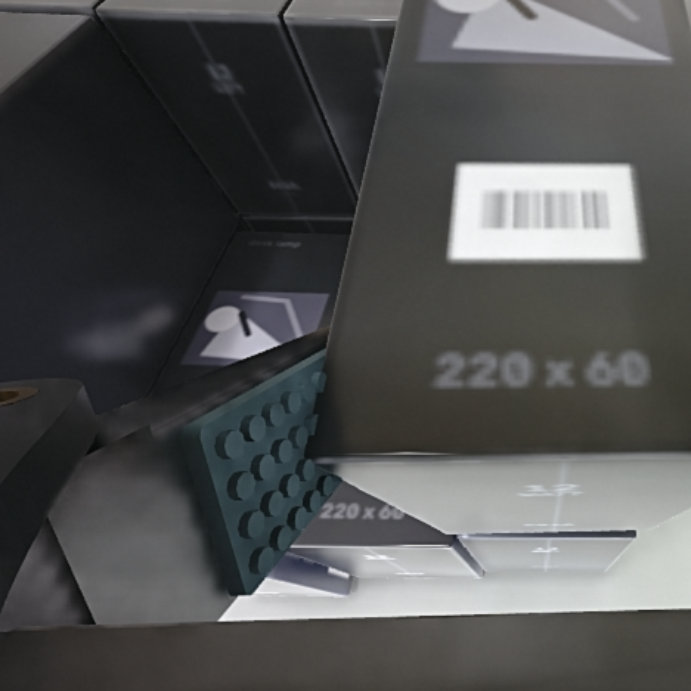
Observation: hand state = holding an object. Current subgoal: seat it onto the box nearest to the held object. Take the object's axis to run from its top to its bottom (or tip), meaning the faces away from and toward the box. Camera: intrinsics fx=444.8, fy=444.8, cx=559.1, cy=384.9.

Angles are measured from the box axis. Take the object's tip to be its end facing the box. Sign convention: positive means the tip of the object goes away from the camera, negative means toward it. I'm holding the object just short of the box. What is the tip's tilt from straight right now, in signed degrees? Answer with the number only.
6
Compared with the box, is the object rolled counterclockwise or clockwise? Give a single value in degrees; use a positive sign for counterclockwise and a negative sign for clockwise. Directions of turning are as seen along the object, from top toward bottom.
1
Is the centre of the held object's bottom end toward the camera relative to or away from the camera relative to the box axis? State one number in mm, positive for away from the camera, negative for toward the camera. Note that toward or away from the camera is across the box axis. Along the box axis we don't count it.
-3.3
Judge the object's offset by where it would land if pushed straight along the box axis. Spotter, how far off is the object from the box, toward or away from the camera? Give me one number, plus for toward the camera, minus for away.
+3.3 mm
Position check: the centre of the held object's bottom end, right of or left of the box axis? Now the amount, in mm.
1.2 mm left
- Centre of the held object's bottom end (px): (546, 309)
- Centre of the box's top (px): (548, 348)
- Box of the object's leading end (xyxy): [444, 158, 653, 534]
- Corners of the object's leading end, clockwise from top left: (473, 158), (614, 159), (653, 530), (444, 534)
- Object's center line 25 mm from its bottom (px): (546, 272)
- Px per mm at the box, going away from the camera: 1.6
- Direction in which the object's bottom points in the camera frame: [-0.03, 0.41, 0.91]
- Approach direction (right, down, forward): [-0.03, 0.50, 0.87]
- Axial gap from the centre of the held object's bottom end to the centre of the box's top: 34.7 mm
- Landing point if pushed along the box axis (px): (546, 353)
